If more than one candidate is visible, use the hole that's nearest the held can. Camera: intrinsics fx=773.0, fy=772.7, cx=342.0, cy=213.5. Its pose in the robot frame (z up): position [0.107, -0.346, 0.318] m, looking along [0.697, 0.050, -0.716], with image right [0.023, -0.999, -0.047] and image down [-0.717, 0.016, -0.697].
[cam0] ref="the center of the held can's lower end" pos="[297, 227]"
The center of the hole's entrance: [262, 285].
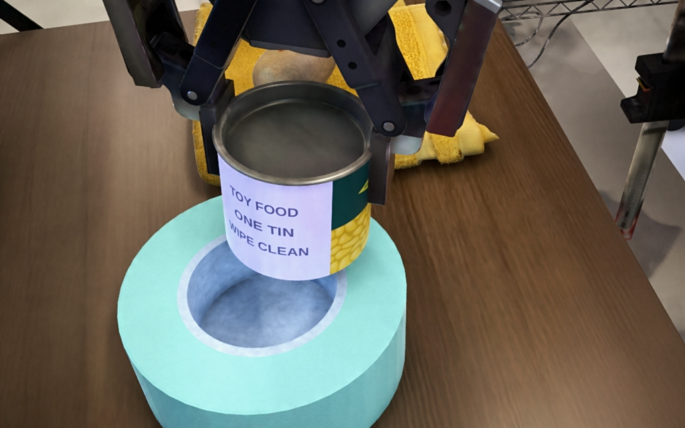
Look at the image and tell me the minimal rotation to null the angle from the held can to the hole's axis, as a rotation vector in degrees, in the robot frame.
[-4, -2, 0]
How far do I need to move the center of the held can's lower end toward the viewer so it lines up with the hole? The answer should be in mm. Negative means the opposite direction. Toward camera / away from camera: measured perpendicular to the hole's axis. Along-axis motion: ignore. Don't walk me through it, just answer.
13.2
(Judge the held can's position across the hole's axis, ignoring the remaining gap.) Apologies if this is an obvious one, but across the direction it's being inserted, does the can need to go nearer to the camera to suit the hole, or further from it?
nearer
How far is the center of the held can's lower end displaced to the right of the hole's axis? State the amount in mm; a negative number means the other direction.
19.8
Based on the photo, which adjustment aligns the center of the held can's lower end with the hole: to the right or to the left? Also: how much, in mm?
19.8 mm left
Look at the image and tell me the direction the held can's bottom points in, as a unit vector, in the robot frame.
[-0.03, 0.08, -1.00]
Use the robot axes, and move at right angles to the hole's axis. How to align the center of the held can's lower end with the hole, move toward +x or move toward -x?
-x
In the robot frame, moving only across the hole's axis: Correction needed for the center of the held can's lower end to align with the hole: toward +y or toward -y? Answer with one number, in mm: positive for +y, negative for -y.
16.8
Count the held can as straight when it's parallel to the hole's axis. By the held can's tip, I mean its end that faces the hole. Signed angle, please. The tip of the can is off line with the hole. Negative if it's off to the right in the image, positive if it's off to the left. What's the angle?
5°
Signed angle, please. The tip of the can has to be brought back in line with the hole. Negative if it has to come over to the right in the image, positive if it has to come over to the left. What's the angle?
-5°
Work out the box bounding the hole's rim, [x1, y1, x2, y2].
[186, 230, 337, 348]
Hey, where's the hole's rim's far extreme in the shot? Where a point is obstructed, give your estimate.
[255, 231]
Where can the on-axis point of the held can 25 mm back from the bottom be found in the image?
[297, 185]
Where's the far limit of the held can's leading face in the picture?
[288, 180]
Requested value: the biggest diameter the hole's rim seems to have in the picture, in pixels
152
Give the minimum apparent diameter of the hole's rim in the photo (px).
116
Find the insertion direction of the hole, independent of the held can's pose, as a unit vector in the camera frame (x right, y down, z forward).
[0.05, 0.70, 0.72]
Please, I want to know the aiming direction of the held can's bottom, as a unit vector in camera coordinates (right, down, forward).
[-0.03, 0.72, 0.70]
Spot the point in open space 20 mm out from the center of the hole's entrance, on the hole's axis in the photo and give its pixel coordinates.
[256, 255]
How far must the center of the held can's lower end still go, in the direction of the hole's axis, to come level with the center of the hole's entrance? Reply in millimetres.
19.7 mm
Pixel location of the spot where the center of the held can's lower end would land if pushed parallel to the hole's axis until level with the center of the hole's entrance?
[301, 256]
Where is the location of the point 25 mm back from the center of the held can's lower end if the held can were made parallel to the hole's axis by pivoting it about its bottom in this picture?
[292, 187]
